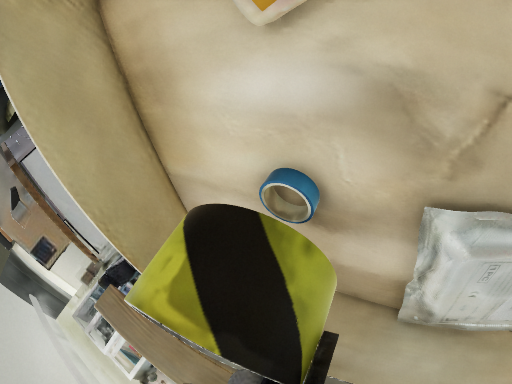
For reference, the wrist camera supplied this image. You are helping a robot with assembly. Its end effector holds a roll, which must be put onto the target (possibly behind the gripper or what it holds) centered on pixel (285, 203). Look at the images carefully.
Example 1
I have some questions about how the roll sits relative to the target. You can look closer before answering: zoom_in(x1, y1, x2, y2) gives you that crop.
zoom_in(130, 104, 410, 384)
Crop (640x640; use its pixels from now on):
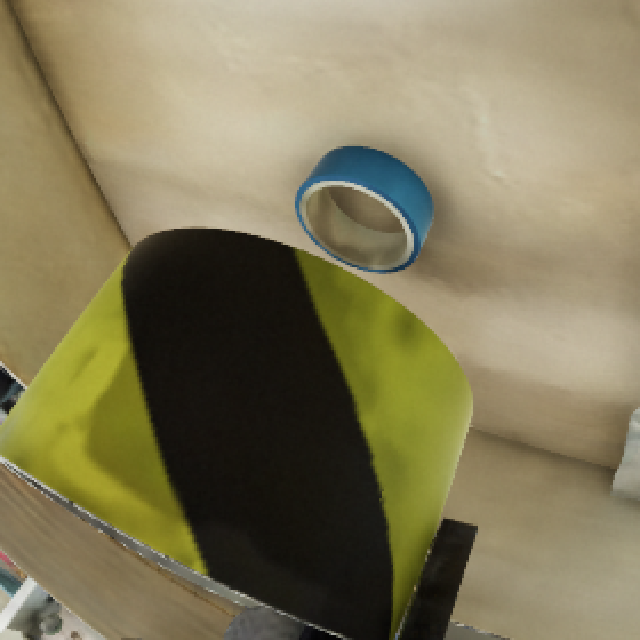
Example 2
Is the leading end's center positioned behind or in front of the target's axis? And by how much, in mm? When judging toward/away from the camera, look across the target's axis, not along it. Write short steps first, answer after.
Leading end at (286, 363), target at (355, 227)
Gap along the axis ≈ 37.2 mm
Pushed straight on, it lands at (353, 247)
Its miss has a component of 18.1 px away from the viewer
Scale that way ≈ 2.27 px/mm
Offset = 18.1 / 2.27 = 8.0 mm
Answer: Behind, 8.0 mm
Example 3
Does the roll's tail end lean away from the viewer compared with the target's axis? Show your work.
If it were straight, the roll would be seen about 69° from end-on
It's seen about 65° from end-on
Its tail end leans 69 - 65 = 4° toward the viewer, so its leading end points away from the viewer
Answer: No
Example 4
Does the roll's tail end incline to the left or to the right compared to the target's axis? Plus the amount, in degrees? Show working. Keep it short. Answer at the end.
Leading end at (286, 363)
50 mm back along its center line: (181, 559)
If it were straight, that would be at (168, 552)
The difference has a component of 15.0 px to the right
At about 5.04 px/mm, that's 15.0 / 5.04 = 3.0 mm
Its tail end leans asin(3.0 / 50) = 3° that way, so its leading end points to the left
Answer: Right, 3 deg
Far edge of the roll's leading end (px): (253, 415)
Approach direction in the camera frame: [0.47, -0.67, 0.58]
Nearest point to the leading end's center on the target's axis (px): (284, 347)
